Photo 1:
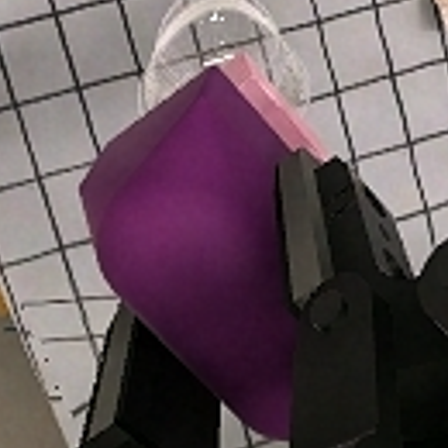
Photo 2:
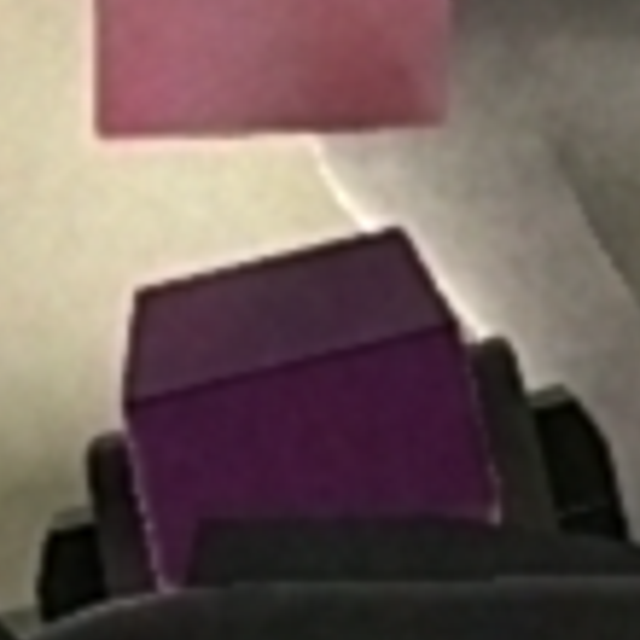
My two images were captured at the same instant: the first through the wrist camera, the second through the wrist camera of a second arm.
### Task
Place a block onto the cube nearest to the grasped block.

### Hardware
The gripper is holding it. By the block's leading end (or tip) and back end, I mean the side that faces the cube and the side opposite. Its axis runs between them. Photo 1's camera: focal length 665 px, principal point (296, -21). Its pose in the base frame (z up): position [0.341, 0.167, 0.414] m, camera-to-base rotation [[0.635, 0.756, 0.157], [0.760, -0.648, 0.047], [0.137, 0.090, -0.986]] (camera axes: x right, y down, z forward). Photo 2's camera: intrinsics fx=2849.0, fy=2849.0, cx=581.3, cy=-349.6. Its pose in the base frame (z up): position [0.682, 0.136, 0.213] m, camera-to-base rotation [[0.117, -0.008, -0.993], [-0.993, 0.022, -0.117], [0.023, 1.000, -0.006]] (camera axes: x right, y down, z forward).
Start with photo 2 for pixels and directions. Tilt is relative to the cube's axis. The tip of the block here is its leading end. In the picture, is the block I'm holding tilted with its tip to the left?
Yes
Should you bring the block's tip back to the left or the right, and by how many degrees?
The right, 10.8°
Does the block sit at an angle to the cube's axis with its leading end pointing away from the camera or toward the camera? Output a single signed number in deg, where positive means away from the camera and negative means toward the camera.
2.3
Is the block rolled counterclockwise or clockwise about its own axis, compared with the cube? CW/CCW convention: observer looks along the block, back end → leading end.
clockwise
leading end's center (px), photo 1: (251, 208)
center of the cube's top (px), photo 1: (246, 173)
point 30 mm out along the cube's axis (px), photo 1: (256, 230)
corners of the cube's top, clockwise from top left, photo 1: (143, 167), (252, 74), (344, 179), (240, 270)
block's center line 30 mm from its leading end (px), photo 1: (243, 309)
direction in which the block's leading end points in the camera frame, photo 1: [-0.02, -0.24, 0.97]
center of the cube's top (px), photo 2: (270, 110)
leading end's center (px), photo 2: (277, 302)
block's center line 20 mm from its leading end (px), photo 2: (320, 499)
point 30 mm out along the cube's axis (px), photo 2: (277, 410)
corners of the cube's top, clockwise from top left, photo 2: (107, 91), (429, 78), (452, 131), (89, 147)
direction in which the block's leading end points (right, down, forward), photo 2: [-0.21, -0.98, 0.02]
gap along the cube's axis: 19 mm
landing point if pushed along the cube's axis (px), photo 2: (273, 110)
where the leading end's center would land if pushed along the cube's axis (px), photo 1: (246, 174)
